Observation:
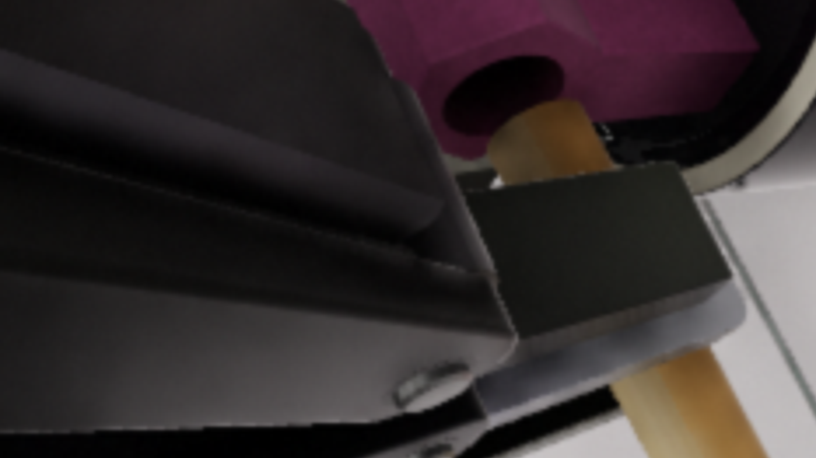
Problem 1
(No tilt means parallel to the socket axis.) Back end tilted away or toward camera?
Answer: away

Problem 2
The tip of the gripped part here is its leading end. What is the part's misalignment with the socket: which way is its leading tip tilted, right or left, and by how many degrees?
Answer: Left, 3 degrees

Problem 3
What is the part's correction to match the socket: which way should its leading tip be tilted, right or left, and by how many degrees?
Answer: Right, 3 degrees

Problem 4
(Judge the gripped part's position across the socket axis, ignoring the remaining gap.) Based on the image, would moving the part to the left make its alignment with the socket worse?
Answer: No

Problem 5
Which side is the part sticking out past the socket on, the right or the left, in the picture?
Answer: right

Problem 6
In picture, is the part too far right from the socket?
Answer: Yes

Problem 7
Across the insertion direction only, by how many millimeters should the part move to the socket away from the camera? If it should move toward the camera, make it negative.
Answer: -9 mm

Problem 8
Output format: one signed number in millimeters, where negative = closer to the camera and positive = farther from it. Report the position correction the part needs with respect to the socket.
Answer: -9
